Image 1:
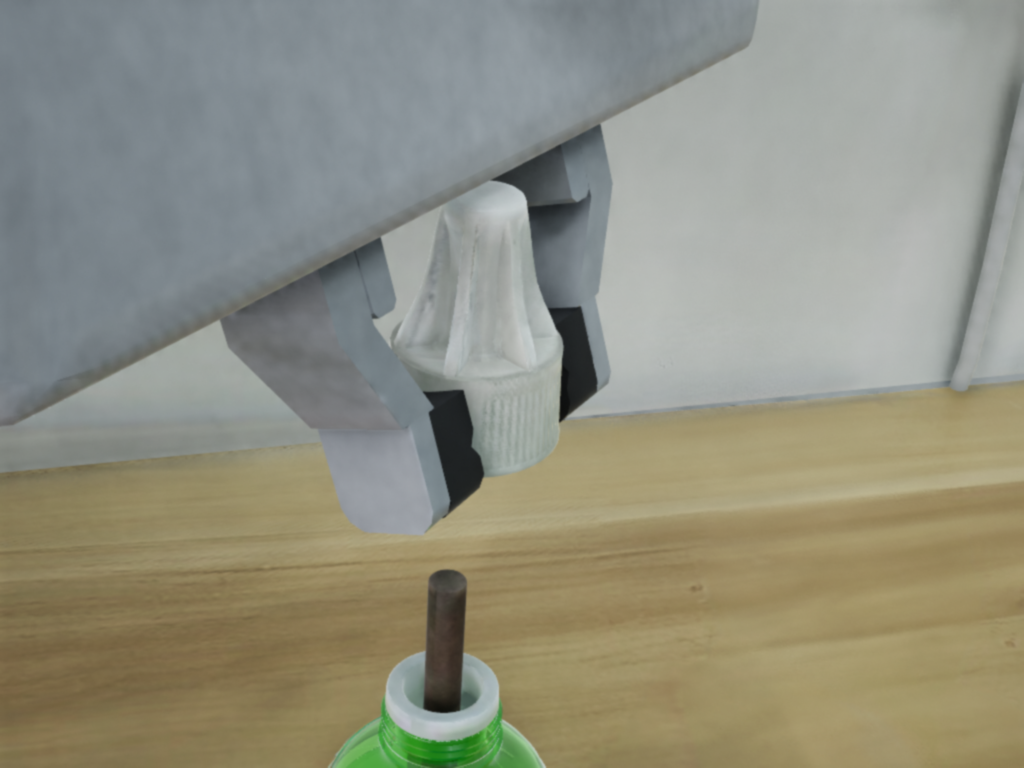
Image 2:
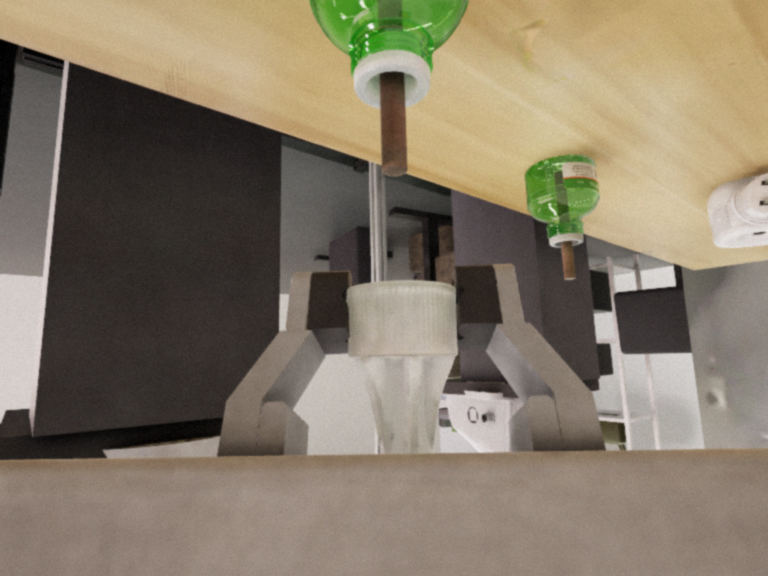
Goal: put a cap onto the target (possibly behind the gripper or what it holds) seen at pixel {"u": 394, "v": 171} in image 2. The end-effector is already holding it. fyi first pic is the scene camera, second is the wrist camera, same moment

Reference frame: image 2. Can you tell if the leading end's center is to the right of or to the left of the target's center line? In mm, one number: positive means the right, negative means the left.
0.5

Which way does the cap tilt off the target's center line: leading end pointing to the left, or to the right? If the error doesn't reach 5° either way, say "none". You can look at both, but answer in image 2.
none

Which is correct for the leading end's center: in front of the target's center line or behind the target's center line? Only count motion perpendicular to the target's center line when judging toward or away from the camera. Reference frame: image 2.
Behind

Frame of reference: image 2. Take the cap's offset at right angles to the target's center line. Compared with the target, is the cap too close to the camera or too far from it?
Too far
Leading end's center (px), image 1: (471, 432)
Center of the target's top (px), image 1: (447, 579)
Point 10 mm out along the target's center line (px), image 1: (450, 533)
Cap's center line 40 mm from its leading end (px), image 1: (483, 205)
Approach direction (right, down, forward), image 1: [-0.06, 0.87, 0.48]
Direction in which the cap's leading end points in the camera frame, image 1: [-0.06, 0.88, 0.48]
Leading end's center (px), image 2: (400, 289)
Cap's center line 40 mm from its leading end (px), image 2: (406, 450)
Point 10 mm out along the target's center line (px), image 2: (395, 208)
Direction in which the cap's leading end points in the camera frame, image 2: [-0.03, -0.99, 0.17]
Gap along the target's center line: 31.2 mm
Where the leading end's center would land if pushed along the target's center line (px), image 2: (396, 176)
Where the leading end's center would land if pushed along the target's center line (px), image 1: (463, 585)
